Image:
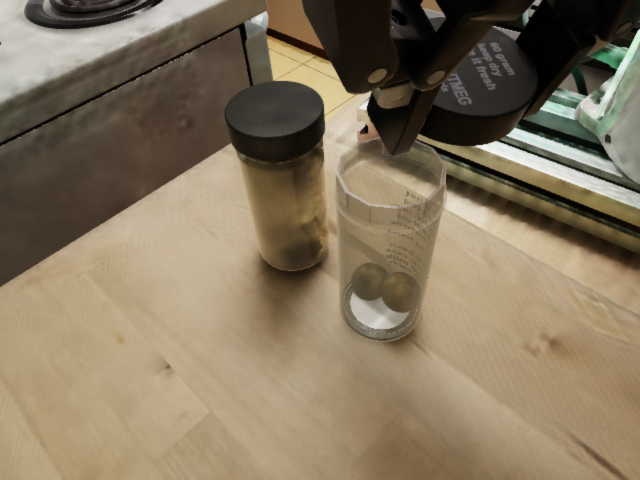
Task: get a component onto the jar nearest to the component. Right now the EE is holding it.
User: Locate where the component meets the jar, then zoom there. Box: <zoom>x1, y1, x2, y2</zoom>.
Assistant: <zoom>260, 0, 570, 310</zoom>
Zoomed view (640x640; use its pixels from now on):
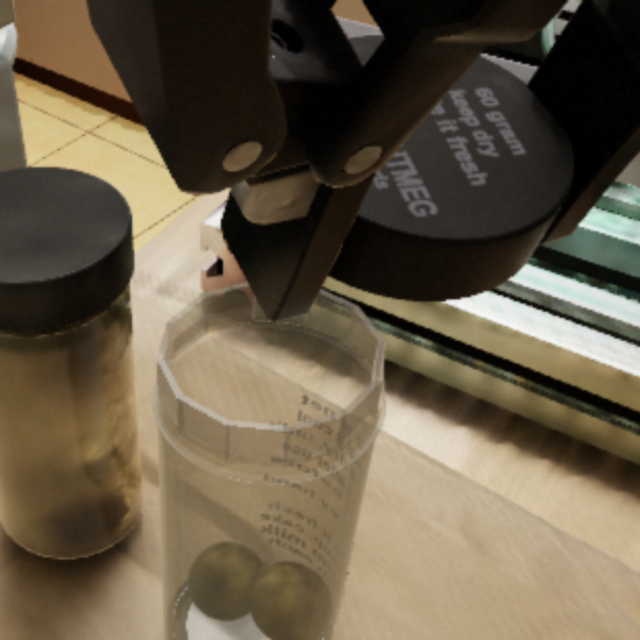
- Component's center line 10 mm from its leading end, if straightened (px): (403, 139)
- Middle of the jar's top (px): (270, 350)
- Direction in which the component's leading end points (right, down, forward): [-0.08, 0.50, 0.86]
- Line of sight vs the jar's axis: 49°
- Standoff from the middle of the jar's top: 30.6 mm
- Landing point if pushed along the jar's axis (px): (372, 329)
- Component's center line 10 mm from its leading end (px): (414, 145)
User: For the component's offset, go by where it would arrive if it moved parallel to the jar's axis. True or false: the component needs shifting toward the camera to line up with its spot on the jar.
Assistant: True
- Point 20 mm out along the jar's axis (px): (275, 265)
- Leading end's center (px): (395, 192)
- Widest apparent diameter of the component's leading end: 295 px
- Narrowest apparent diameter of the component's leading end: 195 px
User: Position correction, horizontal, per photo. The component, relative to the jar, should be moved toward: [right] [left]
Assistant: Left
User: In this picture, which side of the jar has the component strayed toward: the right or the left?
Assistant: It has strayed toward the right.
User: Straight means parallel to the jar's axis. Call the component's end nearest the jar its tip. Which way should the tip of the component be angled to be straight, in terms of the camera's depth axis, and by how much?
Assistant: Toward the camera, 9°
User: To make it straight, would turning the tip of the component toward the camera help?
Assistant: Yes
